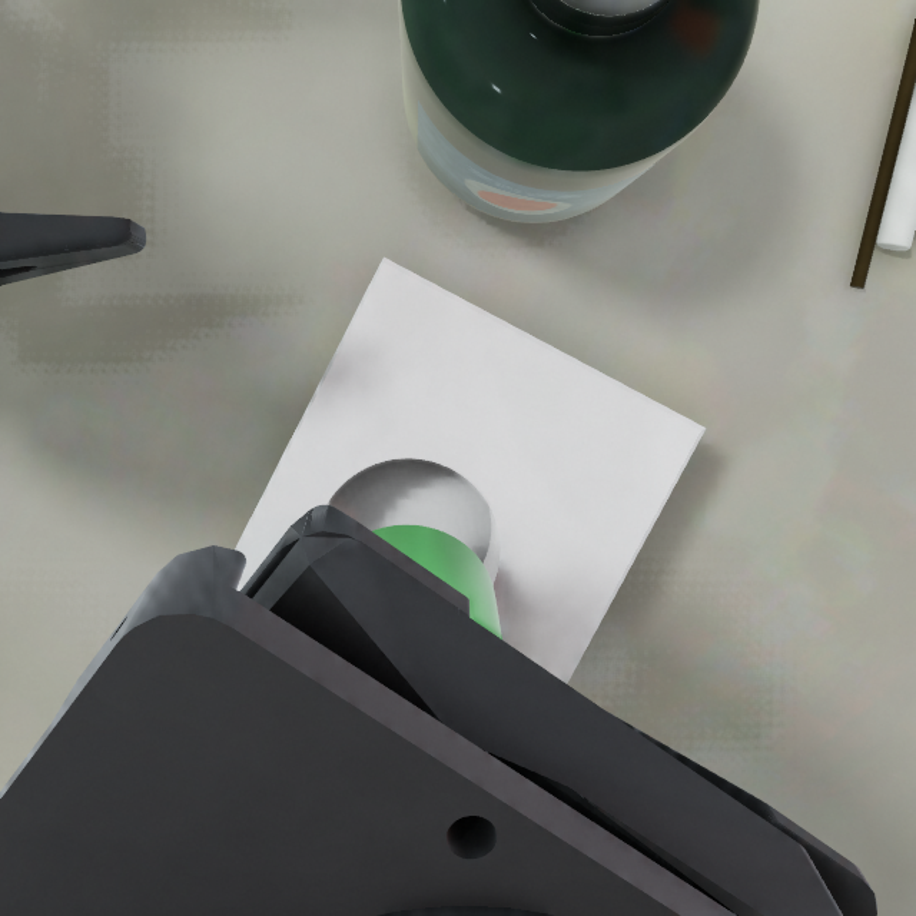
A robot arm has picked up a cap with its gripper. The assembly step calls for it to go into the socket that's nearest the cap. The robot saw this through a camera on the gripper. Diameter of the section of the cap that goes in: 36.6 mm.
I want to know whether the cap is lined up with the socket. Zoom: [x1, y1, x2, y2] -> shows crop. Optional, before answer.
[190, 370, 590, 770]
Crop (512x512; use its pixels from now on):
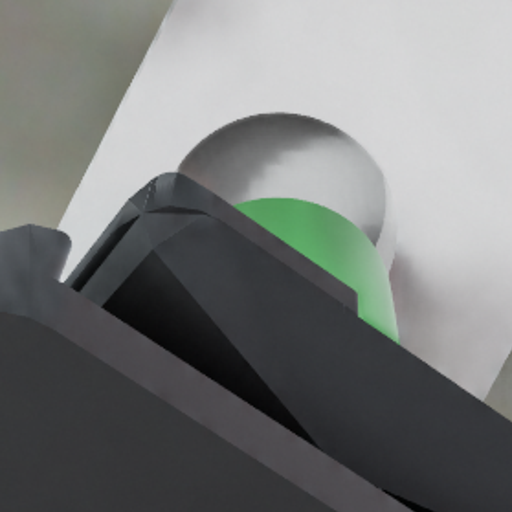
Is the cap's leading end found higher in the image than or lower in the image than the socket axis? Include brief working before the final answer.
Leading end at [277, 302], socket at [278, 230]
Gap along the axis ≈ 10.7 mm
Pushed straight in, it lands at [278, 286]
Its miss has a component of 55.8 px toward the bottom of the picture
Scale that way ≈ 5.85 px/mm
Offset = 55.8 / 5.85 = 9.5 mm
=> lower
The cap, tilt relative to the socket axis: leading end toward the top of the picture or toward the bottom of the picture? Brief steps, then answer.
Leading end at [277, 302]
10 mm back along its center line: [276, 331]
If it were straight, that would be at [276, 319]
The difference has a component of 12.8 px toward the bottom of the picture
At about 6.38 px/mm, that's 12.8 / 6.38 = 2.0 mm
Its rear end leans asin(2.0 / 10) = 12° that way, so its leading end points toward the top of the picture
=> up
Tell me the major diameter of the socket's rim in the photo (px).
238 px
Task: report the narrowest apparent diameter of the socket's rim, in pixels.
233 px
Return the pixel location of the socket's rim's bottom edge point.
[279, 346]
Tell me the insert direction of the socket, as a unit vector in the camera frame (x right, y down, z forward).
[-0.04, -0.11, 0.99]
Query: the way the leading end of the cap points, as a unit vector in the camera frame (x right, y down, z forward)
[-0.04, -0.31, 0.95]
